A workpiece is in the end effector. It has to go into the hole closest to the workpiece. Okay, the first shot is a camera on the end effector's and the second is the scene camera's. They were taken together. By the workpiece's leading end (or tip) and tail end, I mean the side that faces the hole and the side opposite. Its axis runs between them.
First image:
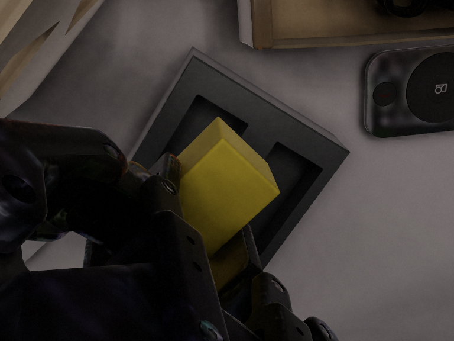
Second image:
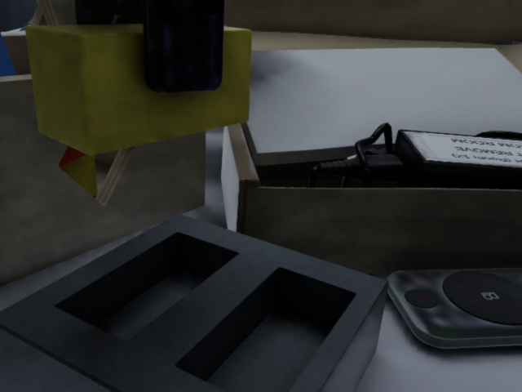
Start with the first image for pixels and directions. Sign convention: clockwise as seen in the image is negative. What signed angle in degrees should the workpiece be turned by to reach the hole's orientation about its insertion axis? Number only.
13
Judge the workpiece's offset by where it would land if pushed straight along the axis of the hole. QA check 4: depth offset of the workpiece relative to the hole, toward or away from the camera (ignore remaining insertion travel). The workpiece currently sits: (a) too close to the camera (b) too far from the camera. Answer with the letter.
a
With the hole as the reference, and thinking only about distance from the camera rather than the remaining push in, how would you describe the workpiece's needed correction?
Further from the camera
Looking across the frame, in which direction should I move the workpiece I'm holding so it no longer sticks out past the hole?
To the right.
